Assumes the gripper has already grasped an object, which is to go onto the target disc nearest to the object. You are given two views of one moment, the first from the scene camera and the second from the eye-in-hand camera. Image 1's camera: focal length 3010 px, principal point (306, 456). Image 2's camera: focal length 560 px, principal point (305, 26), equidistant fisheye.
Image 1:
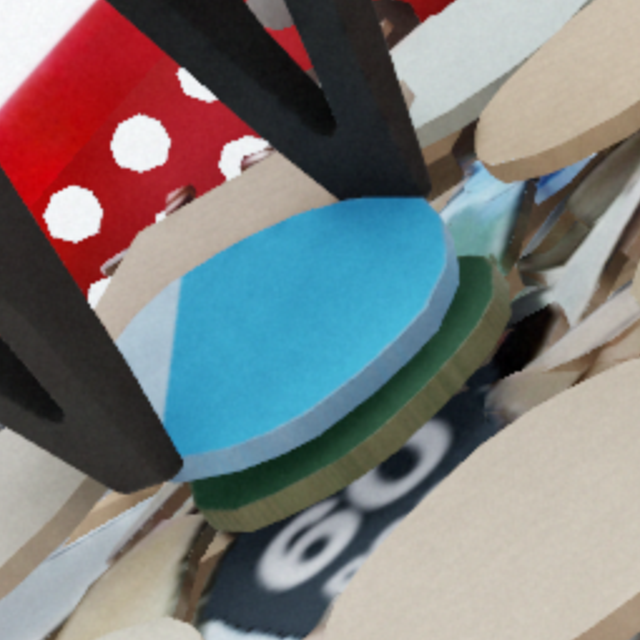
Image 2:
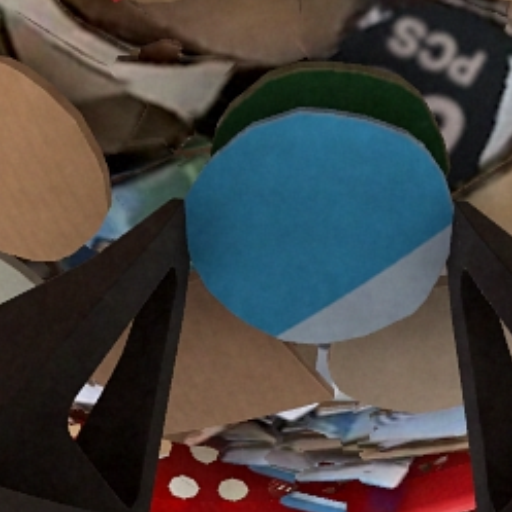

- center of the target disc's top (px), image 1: (335, 382)
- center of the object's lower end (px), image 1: (277, 343)
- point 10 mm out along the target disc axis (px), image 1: (291, 326)
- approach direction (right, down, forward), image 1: [0.60, 0.74, 0.32]
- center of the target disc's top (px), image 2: (330, 178)
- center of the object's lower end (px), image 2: (319, 231)
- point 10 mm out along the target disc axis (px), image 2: (331, 206)
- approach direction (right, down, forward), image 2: [0.01, -0.31, 0.95]
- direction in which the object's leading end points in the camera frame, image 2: [0.02, -0.09, 1.00]
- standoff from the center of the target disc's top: 6.6 mm
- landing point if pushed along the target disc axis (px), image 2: (318, 212)
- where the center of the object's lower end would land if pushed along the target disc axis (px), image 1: (306, 379)
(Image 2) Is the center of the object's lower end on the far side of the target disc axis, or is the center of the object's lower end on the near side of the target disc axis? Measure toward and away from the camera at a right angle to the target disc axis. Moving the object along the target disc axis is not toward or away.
far side
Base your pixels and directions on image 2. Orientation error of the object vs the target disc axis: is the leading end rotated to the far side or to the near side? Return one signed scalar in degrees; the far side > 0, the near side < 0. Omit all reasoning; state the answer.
12.5
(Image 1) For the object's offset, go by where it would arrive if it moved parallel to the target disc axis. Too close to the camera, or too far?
Too far.
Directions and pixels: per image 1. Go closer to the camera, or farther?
Closer.
